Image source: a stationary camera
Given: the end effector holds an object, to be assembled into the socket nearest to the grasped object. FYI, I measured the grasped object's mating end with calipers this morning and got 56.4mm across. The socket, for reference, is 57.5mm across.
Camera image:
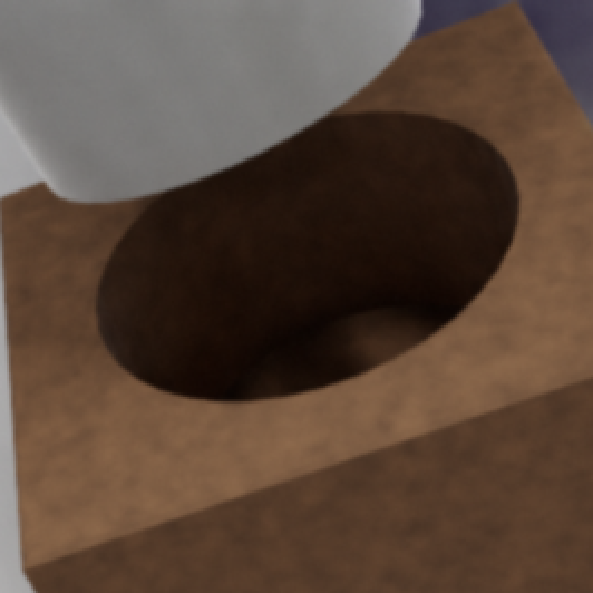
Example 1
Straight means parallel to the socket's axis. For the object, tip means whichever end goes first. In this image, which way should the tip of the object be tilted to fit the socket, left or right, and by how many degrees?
Left, 4 degrees
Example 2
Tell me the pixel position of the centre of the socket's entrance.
[299, 245]
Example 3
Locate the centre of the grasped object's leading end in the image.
[227, 87]
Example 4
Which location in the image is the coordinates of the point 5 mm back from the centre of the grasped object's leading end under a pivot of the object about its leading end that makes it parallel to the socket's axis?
[214, 54]
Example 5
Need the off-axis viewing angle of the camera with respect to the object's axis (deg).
72°
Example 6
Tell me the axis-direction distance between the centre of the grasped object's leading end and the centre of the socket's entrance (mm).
22 mm
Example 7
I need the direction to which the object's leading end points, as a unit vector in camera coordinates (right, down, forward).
[0.44, 0.77, 0.45]
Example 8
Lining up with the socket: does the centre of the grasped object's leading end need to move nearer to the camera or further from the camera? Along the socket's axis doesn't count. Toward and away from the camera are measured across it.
nearer
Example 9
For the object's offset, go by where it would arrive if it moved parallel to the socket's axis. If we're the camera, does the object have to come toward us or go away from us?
toward us
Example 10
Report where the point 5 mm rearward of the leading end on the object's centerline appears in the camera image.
[211, 52]
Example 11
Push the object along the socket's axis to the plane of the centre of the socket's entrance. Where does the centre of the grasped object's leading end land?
[278, 220]
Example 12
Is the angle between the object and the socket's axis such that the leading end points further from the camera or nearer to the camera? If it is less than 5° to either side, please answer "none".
nearer
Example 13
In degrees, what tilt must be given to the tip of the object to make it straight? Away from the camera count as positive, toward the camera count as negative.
+11°
